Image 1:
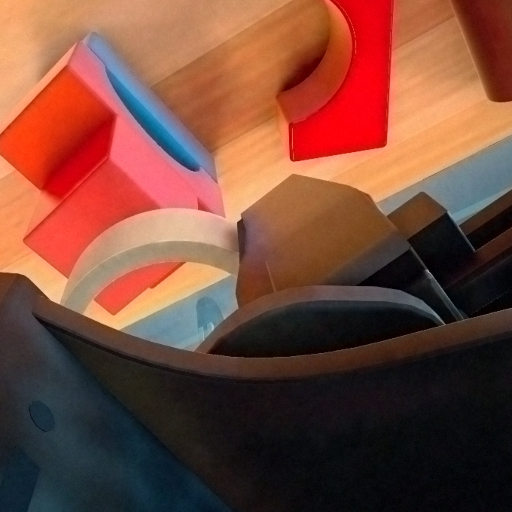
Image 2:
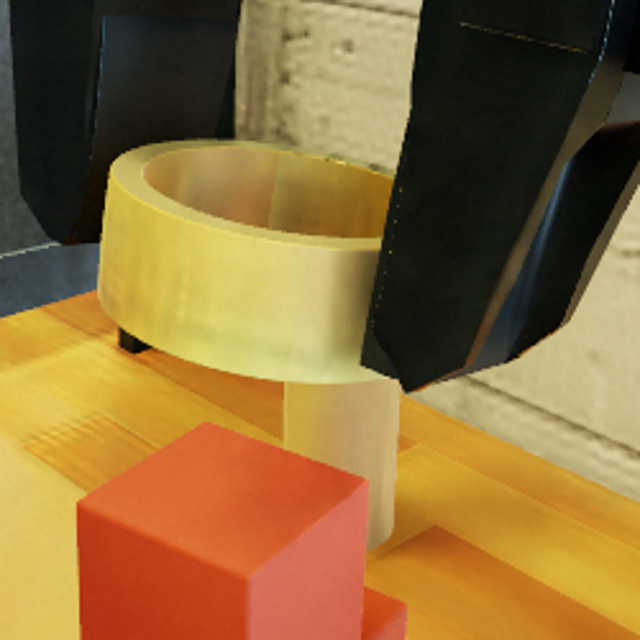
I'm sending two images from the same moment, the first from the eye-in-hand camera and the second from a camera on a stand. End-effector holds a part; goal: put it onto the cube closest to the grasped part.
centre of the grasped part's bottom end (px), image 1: (175, 314)
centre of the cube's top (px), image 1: (111, 244)
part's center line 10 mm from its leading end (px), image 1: (176, 341)
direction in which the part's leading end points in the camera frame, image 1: [0.00, -0.46, 0.89]
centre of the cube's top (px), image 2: (225, 487)
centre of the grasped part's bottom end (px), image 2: (271, 308)
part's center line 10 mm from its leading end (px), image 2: (284, 227)
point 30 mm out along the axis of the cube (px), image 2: (224, 284)
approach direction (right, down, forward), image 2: [-0.01, 0.93, 0.36]
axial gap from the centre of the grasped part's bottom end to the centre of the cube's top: 32.3 mm
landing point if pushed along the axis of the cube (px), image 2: (269, 542)
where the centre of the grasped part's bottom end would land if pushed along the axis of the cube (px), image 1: (173, 231)

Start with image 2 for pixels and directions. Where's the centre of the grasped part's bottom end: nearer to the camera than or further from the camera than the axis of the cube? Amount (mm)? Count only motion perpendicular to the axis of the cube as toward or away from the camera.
13.2 mm nearer

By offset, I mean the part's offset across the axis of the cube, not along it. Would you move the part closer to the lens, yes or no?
No

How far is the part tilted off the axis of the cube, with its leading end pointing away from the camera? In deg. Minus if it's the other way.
-1

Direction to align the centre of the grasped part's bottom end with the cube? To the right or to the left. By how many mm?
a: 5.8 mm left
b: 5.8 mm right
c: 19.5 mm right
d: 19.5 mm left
a

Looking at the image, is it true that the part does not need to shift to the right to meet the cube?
Yes

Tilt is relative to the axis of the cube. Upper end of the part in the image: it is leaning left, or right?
right

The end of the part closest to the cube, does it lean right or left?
It leans left.
